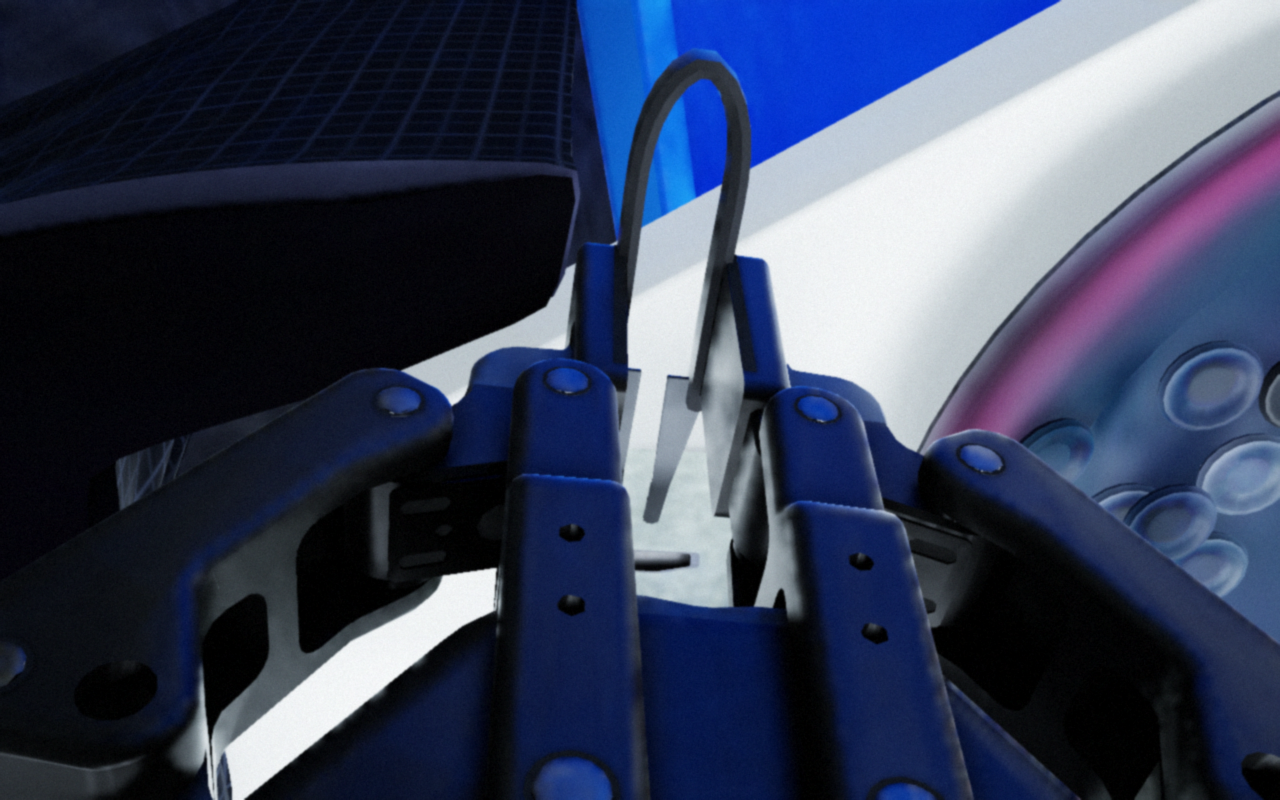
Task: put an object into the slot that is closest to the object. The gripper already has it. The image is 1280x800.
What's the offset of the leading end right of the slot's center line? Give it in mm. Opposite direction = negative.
-1.9
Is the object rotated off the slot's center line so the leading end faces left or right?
left
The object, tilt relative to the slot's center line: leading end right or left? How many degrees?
left, 7°
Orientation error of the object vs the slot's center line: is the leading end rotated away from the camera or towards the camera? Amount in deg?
towards, 3°
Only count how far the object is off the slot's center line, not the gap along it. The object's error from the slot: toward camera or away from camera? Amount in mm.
Toward camera, 1.4 mm.
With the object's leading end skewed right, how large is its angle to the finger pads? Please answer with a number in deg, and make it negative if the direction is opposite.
0
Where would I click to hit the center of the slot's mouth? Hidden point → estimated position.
(641, 561)
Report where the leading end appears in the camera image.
(630, 519)
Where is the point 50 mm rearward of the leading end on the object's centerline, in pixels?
(676, 241)
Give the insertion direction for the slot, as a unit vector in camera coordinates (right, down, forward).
[-0.01, 0.85, 0.53]
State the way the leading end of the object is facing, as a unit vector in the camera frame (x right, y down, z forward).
[-0.14, 0.87, 0.48]
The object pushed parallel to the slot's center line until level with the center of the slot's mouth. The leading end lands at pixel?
(630, 566)
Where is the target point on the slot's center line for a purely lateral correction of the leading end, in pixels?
(642, 514)
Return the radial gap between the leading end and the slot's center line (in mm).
2.3 mm
